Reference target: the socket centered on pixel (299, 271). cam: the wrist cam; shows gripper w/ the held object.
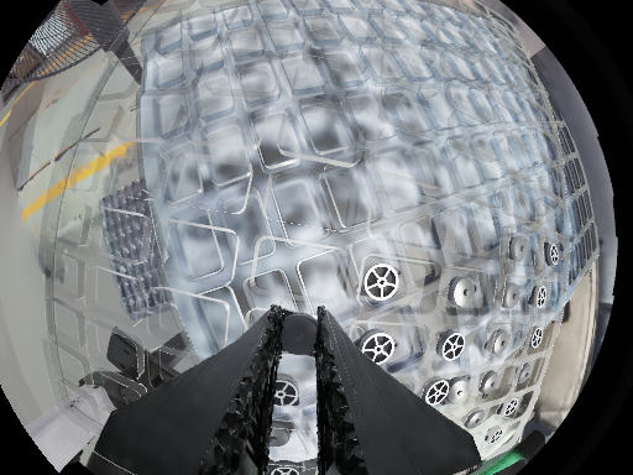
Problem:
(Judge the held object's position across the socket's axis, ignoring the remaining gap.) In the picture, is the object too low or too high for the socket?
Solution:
It's too low in the picture.
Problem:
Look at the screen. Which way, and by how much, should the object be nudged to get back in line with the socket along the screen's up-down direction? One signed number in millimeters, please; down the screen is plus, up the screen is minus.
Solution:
-27.3 mm
